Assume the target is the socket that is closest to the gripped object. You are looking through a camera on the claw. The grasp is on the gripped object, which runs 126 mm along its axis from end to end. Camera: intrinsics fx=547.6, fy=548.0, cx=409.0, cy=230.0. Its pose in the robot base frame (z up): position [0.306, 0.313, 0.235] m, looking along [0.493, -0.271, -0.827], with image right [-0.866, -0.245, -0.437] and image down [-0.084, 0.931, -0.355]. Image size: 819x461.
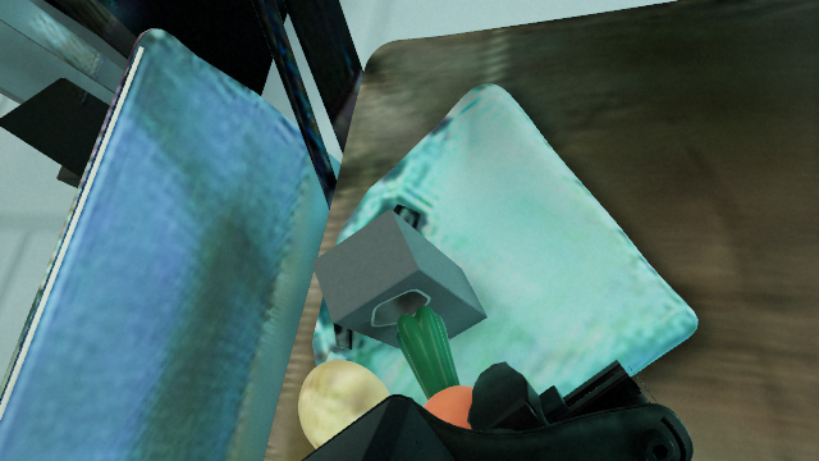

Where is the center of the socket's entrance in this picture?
(399, 309)
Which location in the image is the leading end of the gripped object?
(414, 318)
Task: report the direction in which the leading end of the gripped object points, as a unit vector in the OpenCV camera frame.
[-0.33, -0.67, 0.67]
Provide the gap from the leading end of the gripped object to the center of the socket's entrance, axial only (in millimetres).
5.6
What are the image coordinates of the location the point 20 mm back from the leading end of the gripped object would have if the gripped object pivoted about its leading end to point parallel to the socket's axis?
(437, 369)
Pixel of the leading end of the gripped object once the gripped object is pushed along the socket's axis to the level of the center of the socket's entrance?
(408, 304)
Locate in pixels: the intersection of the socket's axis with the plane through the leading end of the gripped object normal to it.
(405, 322)
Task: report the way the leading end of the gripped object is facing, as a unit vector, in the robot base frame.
[0.67, -0.72, -0.17]
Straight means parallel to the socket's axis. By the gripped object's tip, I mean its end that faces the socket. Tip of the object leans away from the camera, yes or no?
Yes
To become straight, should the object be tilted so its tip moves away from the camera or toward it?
It should be tilted so its tip moves toward the camera.
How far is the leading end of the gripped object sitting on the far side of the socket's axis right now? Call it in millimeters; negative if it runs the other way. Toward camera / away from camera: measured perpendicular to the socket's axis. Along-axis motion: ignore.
-0.3
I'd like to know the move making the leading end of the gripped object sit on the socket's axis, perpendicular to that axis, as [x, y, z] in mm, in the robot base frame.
[2.5, 2.2, 0.8]
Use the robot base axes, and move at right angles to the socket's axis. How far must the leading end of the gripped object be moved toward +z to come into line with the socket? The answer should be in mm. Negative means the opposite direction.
0.8
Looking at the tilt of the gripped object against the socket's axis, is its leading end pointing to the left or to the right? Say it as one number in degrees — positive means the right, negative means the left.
1
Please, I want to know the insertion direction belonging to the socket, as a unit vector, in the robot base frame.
[0.65, -0.76, 0.00]
